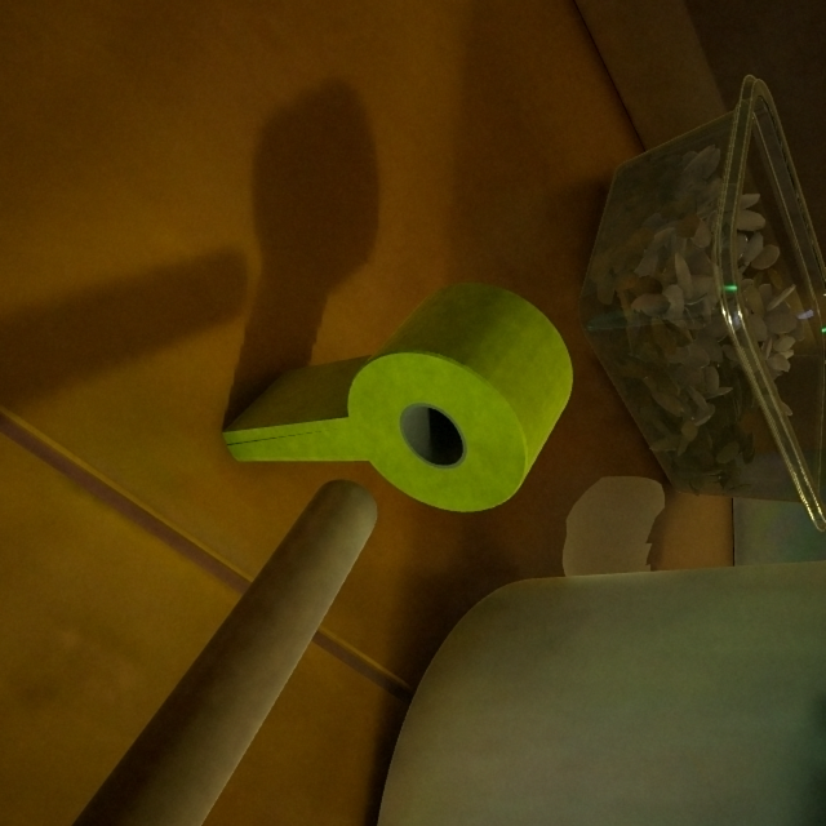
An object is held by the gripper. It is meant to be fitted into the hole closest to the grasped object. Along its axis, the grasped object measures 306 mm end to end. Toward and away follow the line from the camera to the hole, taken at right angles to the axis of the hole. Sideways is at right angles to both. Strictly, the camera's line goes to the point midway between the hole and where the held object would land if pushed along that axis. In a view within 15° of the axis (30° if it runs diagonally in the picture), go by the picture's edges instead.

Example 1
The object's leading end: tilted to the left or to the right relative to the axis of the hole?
left

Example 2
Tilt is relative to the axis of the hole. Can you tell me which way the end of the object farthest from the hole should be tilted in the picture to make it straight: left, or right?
Left

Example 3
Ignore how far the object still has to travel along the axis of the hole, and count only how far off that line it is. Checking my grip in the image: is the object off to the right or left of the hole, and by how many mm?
Left, 5.0 mm

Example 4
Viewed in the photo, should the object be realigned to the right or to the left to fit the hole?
Right

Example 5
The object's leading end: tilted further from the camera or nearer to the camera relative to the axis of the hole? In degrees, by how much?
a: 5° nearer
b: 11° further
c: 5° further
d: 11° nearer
b

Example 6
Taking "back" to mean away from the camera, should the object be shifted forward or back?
forward

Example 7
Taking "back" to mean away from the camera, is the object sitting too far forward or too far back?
too far back

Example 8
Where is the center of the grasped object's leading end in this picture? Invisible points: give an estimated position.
(351, 500)

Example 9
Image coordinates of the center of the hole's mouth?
(432, 436)

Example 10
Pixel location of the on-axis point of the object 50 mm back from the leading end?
(213, 720)

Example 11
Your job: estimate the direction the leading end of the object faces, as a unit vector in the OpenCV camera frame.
[0.30, -0.49, 0.82]

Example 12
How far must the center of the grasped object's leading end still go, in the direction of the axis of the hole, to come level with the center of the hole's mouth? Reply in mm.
18.5 mm

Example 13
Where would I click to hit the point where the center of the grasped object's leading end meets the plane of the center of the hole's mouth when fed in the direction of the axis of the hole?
(398, 439)
